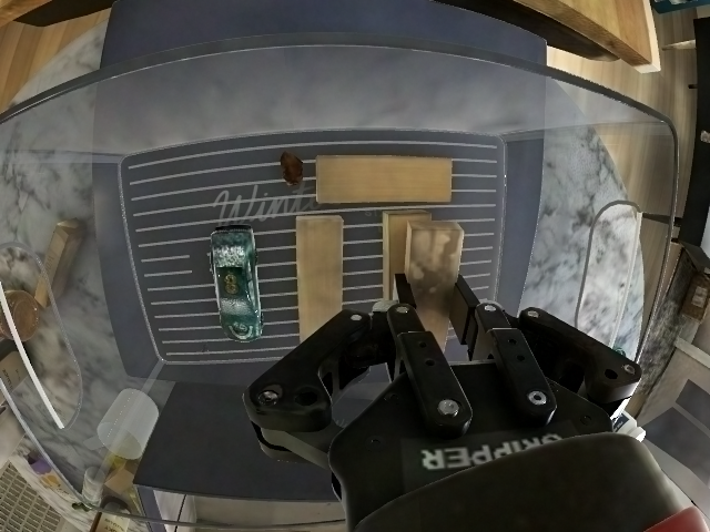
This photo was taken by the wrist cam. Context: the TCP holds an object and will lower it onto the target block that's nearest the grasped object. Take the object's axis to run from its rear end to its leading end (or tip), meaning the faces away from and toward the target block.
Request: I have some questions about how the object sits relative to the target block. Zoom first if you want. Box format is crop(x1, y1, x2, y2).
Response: crop(330, 150, 580, 400)
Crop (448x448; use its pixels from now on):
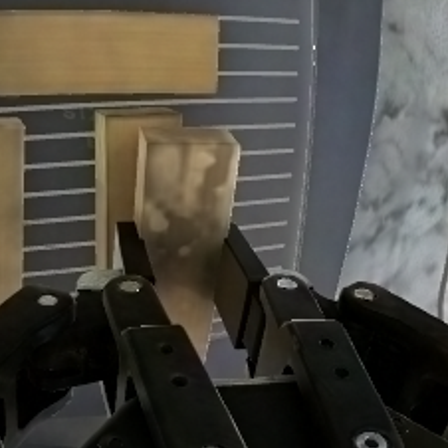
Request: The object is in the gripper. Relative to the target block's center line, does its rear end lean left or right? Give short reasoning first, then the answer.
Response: Leading end at (171, 244)
10 mm back along its center line: (177, 261)
If it were straight, that would be at (184, 256)
The difference has a component of 5.7 px left
At about 3.16 px/mm, that's 5.7 / 3.16 = 1.8 mm
Its rear end leans asin(1.8 / 10) = 10° that way, so its leading end points right
So: Left
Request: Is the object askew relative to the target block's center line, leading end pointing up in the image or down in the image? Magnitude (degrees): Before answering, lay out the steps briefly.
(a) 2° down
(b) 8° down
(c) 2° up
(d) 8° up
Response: Leading end at (171, 244)
10 mm back along its center line: (177, 261)
If it were straight, that would be at (184, 256)
The difference has a component of 4.4 px down in the image
At about 3.19 px/mm, that's 4.4 / 3.19 = 1.4 mm
Its rear end leans asin(1.4 / 10) = 8° that way, so its leading end points up in the image
So: d
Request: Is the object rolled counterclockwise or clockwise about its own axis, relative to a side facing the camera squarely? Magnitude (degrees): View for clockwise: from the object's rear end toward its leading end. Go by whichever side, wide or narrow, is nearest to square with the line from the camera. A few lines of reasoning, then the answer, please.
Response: Across its leading end, its midline runs from (131, 244) to (211, 244)
Square to the camera, that would run from (133, 258) to (210, 230)
So it's rolled about 23° clockwise
So: 23° clockwise
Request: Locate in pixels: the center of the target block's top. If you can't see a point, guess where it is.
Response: (143, 229)
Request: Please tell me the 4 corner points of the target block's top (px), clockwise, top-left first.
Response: (104, 115), (183, 111), (174, 325), (104, 335)
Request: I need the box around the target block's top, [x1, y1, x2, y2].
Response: [104, 111, 183, 335]
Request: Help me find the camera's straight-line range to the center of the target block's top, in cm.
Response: 18.8 cm
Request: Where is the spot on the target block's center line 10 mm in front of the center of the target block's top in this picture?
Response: (153, 239)
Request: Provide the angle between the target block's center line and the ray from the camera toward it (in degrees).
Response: 27
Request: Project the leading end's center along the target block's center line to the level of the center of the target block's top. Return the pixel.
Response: (155, 228)
